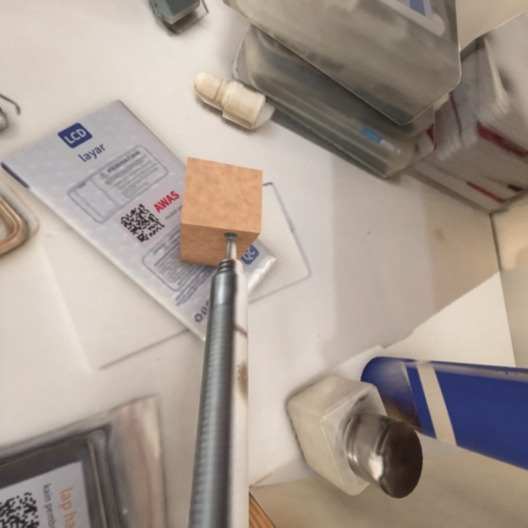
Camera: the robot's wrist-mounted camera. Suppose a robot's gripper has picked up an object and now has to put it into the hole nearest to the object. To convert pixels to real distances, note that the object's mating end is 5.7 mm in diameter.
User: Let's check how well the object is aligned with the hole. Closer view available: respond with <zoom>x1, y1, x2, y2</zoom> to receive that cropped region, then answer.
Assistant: <zoom>190, 210, 290, 310</zoom>
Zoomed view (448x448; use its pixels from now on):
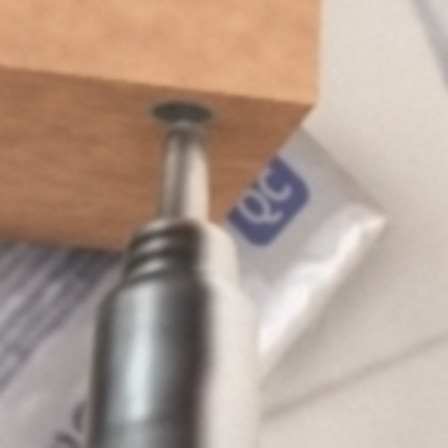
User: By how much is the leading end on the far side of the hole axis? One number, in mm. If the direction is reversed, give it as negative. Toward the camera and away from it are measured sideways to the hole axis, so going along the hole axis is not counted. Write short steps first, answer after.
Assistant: Leading end at [186, 136], hole at [181, 113]
Gap along the axis ≈ 1.1 mm
Pushed straight in, it lands at [186, 127]
Its miss has a component of 13.5 px away from the camera
Scale that way ≈ 2.98 px/mm
Offset = 13.5 / 2.98 = 4.5 mm
So: 4.5
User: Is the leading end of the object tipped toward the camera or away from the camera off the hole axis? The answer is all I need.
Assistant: away
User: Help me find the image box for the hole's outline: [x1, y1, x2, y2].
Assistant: [151, 102, 212, 123]
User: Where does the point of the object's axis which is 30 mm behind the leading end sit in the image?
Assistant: [176, 352]
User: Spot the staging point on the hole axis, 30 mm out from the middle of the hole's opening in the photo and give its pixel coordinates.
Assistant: [167, 376]
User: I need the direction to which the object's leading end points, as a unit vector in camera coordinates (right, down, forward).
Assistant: [-0.04, -0.79, 0.62]
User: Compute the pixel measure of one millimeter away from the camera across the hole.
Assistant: 3.1
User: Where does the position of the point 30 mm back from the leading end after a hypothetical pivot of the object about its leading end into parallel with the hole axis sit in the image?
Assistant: [172, 393]
